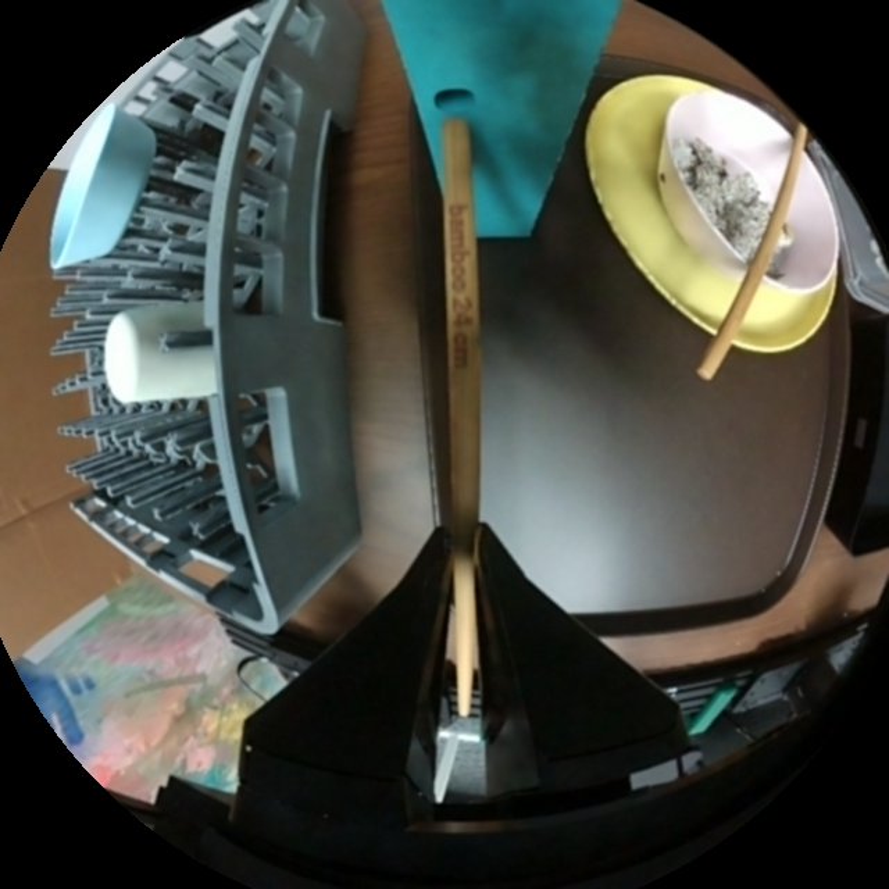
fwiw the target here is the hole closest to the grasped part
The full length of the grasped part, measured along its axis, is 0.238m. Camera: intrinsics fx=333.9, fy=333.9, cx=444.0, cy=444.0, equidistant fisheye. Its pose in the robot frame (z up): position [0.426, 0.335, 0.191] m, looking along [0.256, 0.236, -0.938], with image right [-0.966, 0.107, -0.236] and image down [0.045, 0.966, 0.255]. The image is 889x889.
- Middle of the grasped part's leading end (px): (454, 122)
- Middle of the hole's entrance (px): (454, 100)
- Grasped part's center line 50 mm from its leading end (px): (462, 285)
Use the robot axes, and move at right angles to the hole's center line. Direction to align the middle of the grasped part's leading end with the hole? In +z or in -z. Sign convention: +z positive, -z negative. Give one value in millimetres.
8
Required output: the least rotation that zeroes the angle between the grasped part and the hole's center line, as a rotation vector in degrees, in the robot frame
[3, 0, 2]
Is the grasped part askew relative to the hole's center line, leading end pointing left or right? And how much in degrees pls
Right, 1.1 degrees
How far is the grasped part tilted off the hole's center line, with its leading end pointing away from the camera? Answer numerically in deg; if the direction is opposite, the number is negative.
-3.6
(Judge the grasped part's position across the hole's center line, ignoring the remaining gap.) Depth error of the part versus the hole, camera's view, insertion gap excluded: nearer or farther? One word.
farther
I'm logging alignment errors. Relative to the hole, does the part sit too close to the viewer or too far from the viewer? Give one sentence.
It sits too far from the viewer.
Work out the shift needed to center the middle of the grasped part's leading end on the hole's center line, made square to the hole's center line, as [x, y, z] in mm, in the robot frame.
[-1.8, 0.1, 8.3]
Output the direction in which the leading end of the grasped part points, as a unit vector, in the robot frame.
[-0.09, -0.99, 0.06]
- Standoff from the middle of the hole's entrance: 1 mm
